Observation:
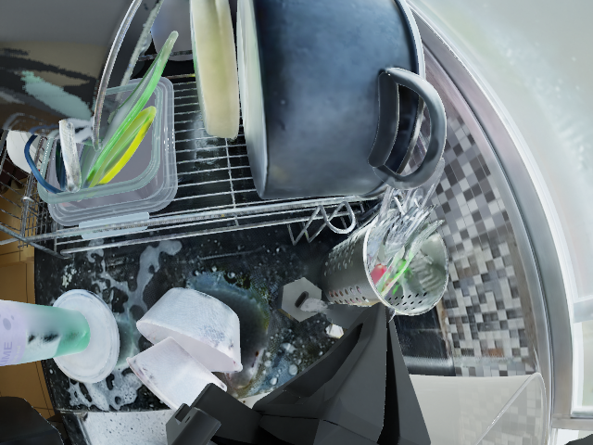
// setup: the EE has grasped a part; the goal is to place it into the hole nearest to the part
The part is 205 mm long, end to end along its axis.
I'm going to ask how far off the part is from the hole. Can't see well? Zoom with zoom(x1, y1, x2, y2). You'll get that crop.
zoom(270, 260, 370, 360)
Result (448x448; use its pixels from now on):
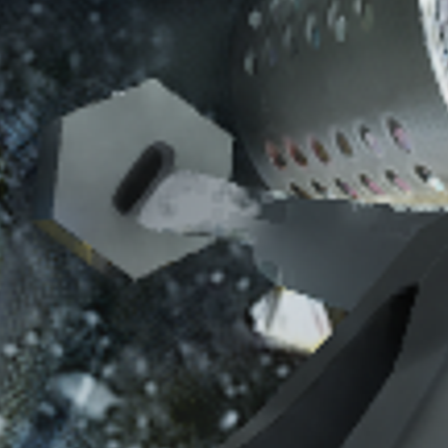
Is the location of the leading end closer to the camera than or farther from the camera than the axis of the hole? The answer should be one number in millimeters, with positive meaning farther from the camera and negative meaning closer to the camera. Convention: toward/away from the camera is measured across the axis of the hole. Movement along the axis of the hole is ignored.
1.2
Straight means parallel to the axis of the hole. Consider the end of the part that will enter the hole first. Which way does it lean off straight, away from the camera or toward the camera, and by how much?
Away from the camera, 6°
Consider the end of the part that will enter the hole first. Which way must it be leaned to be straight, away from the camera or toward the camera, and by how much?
Toward the camera, 6°
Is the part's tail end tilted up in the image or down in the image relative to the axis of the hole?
Down
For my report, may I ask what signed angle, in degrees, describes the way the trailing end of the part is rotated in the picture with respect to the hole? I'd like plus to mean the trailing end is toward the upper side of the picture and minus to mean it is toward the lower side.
-4°
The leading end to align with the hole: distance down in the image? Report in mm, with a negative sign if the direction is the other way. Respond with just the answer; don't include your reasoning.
-5.5
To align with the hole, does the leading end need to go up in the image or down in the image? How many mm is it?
Up, 5.5 mm
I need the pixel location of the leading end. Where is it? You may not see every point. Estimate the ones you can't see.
(155, 196)
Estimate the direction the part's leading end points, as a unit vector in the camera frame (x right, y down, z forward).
[-0.16, 0.25, 0.95]
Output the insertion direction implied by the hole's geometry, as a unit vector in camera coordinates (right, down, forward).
[-0.25, 0.33, 0.91]
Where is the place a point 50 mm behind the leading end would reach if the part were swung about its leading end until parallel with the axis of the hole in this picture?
(215, 187)
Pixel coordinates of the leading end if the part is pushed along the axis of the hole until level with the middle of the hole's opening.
(152, 197)
